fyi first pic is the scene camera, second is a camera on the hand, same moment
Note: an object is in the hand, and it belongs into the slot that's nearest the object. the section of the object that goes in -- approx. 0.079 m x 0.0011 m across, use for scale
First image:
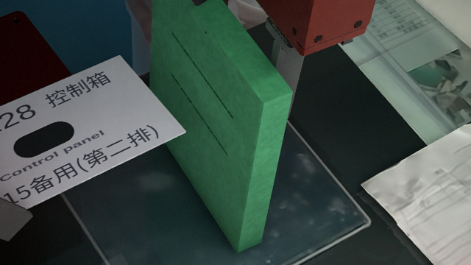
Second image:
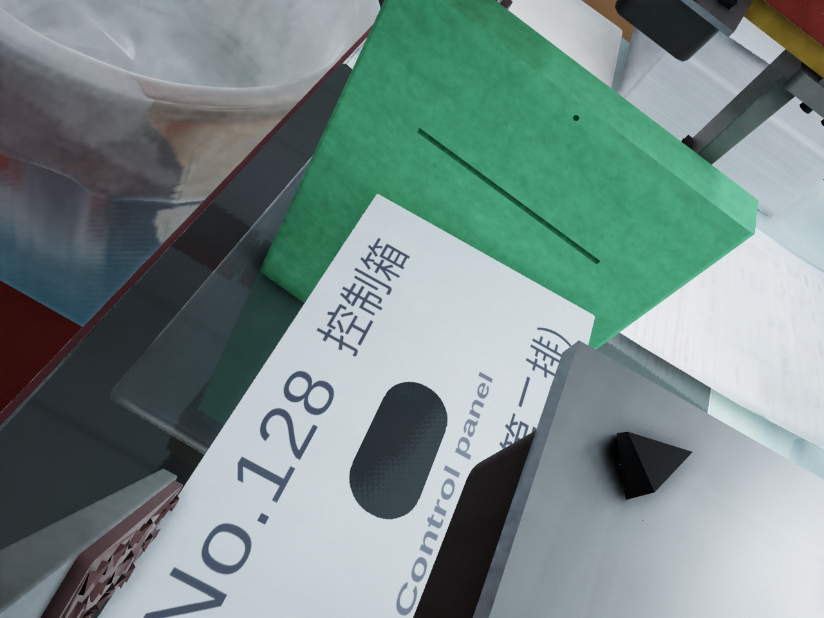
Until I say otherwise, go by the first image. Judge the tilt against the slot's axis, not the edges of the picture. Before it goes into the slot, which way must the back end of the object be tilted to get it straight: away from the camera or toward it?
The back end must be tilted 2° away from the camera.
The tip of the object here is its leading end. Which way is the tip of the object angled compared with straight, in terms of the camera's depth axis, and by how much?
Away from the camera, 2°
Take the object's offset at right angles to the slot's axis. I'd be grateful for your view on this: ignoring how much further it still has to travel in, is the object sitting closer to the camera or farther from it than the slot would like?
closer
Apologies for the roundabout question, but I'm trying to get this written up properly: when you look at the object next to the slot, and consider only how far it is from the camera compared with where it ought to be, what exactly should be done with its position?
Move it farther from the camera
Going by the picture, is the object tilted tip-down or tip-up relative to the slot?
tip-up
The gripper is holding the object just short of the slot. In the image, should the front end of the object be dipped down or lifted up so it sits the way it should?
down
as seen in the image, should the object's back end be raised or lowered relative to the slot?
it should be raised.
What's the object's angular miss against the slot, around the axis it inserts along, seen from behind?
5 degrees counterclockwise
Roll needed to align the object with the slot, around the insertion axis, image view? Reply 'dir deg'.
cw 5
